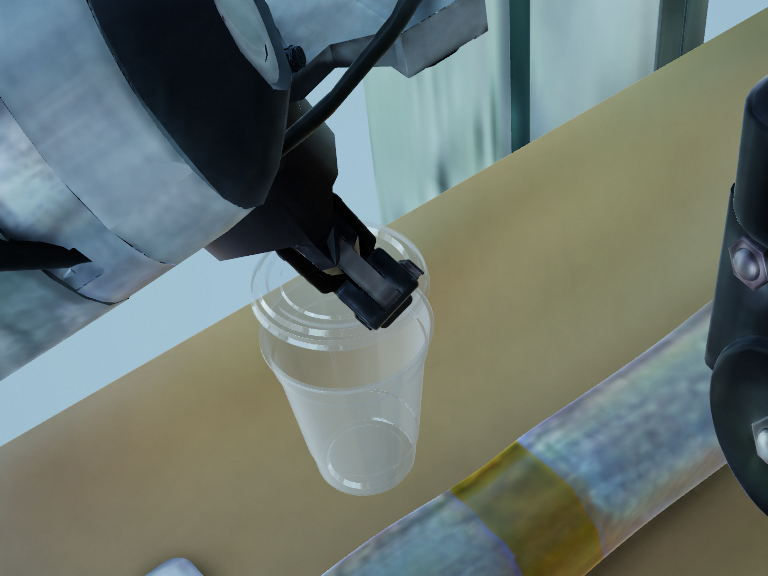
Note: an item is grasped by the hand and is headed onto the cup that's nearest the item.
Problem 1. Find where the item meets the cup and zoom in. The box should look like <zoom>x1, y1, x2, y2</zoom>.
<zoom>130, 70, 510, 450</zoom>
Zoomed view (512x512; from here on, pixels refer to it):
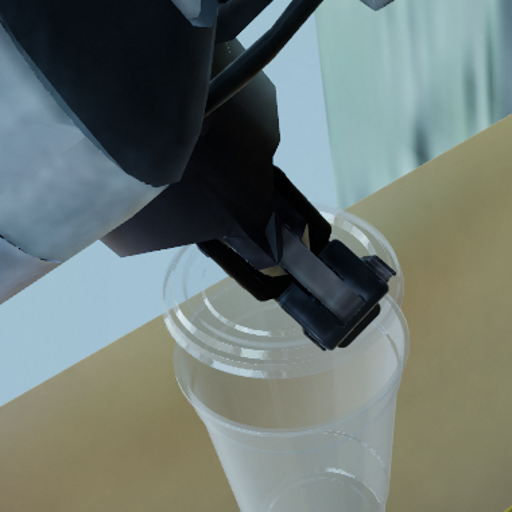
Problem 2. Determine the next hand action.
Shift the item 26 mm nearer to the camera. Then push it straight on.
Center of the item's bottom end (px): [282, 290]
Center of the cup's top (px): [291, 344]
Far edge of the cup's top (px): [278, 266]
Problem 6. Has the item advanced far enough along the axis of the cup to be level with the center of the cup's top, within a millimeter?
No
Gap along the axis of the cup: 5 mm
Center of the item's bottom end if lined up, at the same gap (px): [289, 335]
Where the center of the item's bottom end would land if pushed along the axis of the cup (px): [283, 299]
